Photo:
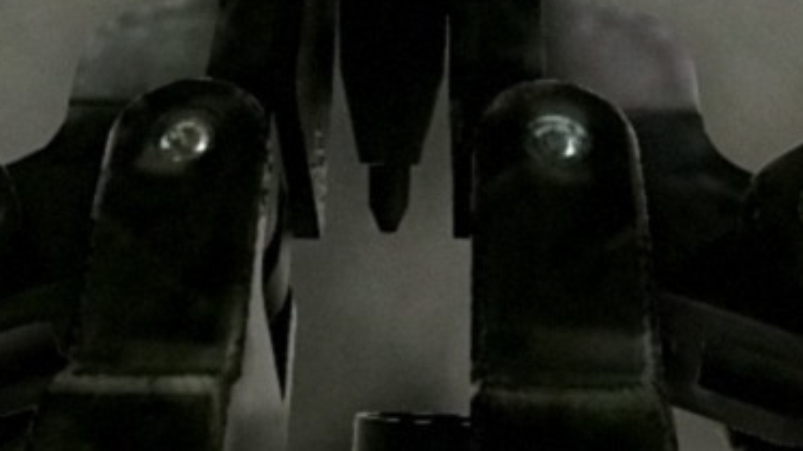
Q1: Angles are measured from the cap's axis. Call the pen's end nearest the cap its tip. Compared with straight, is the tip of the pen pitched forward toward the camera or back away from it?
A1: The tip is pitched back away from the camera.
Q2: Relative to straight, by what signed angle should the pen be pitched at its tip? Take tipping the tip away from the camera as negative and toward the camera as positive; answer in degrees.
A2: +7.8°
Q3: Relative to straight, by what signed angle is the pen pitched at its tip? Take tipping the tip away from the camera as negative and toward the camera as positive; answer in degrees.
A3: -7.8°
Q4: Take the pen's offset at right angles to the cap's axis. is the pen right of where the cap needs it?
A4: no
